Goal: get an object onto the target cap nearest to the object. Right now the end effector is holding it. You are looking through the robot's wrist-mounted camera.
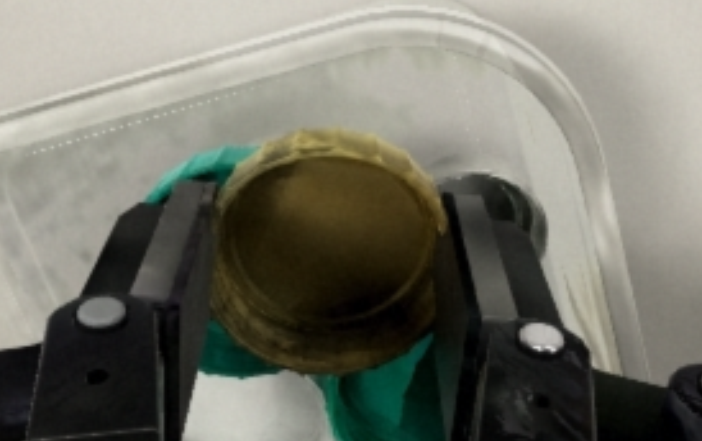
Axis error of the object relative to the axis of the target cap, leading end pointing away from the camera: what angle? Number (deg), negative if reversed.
-3
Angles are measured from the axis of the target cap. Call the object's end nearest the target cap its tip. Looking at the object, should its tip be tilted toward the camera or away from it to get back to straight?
away
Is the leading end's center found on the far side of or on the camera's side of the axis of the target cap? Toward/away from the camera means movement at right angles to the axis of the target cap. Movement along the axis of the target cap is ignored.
Camera's side
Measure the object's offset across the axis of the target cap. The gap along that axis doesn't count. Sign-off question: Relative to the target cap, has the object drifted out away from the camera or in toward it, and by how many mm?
In toward the camera, 10.9 mm
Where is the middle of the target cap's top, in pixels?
(237, 275)
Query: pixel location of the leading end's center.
(329, 234)
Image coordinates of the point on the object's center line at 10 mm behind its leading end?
(328, 265)
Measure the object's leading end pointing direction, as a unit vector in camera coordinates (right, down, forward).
[-0.04, -0.36, 0.93]
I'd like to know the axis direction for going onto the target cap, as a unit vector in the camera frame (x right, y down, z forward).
[-0.04, -0.31, 0.95]
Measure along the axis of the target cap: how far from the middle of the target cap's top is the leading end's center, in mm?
1.8 mm
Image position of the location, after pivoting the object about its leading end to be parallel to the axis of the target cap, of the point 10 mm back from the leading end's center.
(328, 261)
